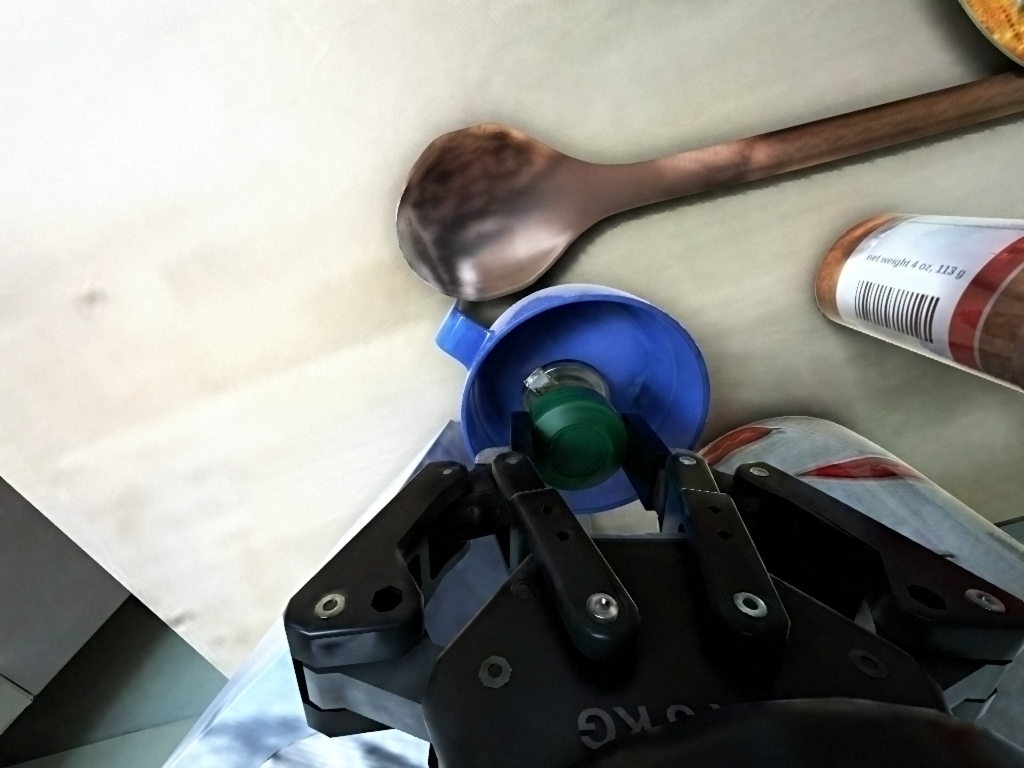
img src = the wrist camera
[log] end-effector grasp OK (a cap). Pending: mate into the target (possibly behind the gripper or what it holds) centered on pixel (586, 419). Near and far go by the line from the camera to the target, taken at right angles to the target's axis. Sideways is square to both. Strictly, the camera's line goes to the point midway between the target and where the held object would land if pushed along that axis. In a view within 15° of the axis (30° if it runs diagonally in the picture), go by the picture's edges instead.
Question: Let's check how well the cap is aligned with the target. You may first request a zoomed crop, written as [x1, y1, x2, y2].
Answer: [270, 180, 730, 640]
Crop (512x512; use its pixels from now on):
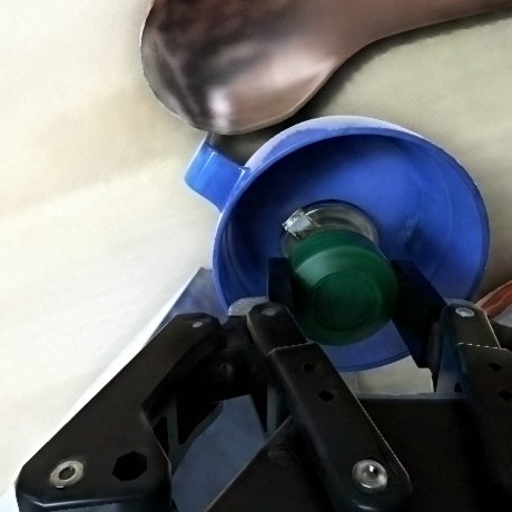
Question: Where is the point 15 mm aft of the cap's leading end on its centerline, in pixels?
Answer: (341, 297)
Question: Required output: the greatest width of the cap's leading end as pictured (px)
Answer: 105 px
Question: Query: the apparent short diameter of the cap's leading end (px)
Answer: 91 px
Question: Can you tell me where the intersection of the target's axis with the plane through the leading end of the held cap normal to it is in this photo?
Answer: (353, 269)
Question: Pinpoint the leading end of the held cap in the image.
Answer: (334, 276)
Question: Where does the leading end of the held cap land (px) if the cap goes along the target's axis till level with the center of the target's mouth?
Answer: (333, 273)
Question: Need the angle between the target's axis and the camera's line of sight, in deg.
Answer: 32 degrees
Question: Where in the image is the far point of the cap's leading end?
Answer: (350, 317)
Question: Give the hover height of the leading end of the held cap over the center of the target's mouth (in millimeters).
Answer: 3 mm
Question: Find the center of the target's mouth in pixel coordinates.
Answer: (351, 266)
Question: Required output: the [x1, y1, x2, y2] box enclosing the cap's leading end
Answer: [282, 228, 386, 320]
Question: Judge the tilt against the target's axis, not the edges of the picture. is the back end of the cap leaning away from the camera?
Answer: no
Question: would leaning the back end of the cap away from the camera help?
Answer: yes
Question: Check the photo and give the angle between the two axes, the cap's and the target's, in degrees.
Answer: 2 degrees
